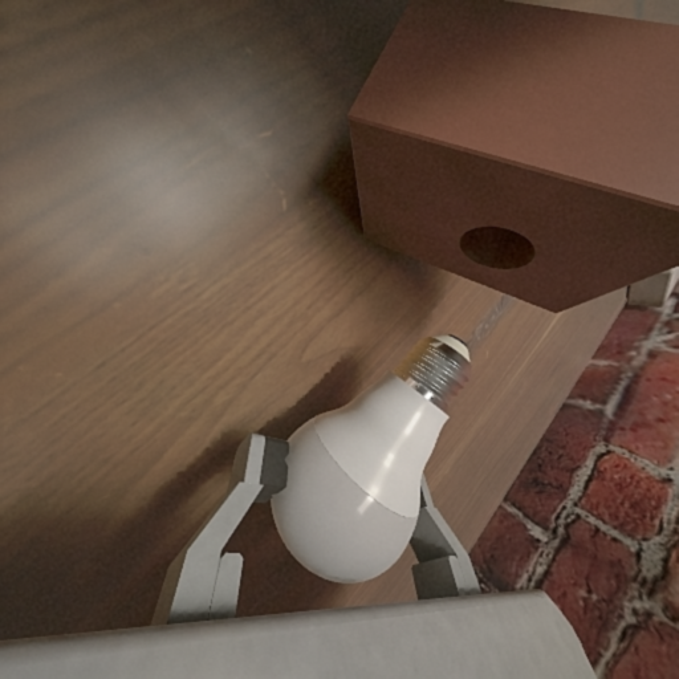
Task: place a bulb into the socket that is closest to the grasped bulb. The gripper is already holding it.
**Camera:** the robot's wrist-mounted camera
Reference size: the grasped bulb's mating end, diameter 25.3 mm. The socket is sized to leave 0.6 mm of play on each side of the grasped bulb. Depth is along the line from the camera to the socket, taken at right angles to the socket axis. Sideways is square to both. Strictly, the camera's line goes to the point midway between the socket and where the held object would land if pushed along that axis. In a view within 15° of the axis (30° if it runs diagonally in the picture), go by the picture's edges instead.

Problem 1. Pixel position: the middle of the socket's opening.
[494, 249]

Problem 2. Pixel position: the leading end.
[458, 339]

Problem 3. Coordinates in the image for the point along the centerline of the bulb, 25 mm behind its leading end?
[420, 386]

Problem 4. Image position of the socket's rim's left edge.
[459, 240]

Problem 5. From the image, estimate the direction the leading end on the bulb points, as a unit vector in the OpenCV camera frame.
[0.62, -0.79, -0.01]

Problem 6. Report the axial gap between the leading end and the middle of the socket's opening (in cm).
3.48

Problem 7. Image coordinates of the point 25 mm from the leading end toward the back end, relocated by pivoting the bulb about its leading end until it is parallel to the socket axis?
[431, 393]

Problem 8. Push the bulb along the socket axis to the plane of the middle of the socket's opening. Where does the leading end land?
[494, 265]

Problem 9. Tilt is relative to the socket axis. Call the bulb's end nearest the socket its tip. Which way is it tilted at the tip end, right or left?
right

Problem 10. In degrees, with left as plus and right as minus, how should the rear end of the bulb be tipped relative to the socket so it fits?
-11°

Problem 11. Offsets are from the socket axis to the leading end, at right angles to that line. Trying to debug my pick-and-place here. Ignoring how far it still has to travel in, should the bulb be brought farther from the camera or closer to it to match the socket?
Closer

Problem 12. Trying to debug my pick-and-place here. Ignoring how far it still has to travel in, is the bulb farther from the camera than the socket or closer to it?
Farther
